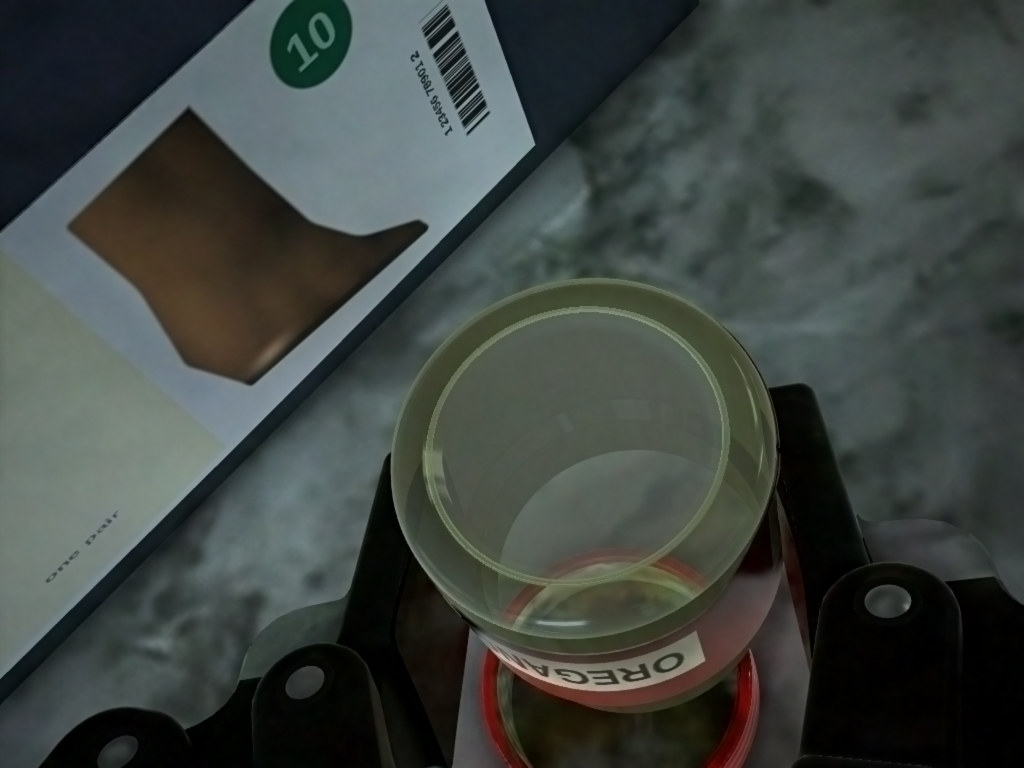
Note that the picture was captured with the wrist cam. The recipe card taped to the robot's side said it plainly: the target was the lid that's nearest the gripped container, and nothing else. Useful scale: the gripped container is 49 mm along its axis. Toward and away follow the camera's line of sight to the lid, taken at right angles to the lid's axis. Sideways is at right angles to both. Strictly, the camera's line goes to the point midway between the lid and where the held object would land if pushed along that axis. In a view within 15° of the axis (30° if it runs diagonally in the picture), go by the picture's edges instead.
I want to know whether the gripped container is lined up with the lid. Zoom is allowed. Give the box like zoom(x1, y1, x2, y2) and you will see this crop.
zoom(470, 258, 980, 768)
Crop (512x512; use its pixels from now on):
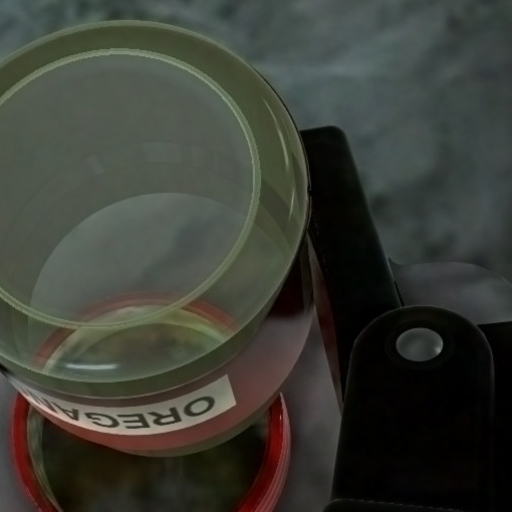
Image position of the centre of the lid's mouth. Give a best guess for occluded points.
[143, 419]
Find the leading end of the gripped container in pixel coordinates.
[161, 318]
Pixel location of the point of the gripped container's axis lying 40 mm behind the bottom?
[114, 210]
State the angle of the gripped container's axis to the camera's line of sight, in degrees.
20 degrees
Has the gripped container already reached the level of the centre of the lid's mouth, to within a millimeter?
no
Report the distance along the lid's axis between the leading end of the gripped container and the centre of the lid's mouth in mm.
21.1 mm
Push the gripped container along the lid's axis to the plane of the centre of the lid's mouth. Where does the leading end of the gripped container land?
[182, 360]
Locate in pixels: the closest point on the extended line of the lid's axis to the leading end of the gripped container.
[117, 383]
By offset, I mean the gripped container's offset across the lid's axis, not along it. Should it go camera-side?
Yes.
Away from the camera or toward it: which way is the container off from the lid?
away
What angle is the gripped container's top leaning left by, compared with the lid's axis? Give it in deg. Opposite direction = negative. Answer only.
-1
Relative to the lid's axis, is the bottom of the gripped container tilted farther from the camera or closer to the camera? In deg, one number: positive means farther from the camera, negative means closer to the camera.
1
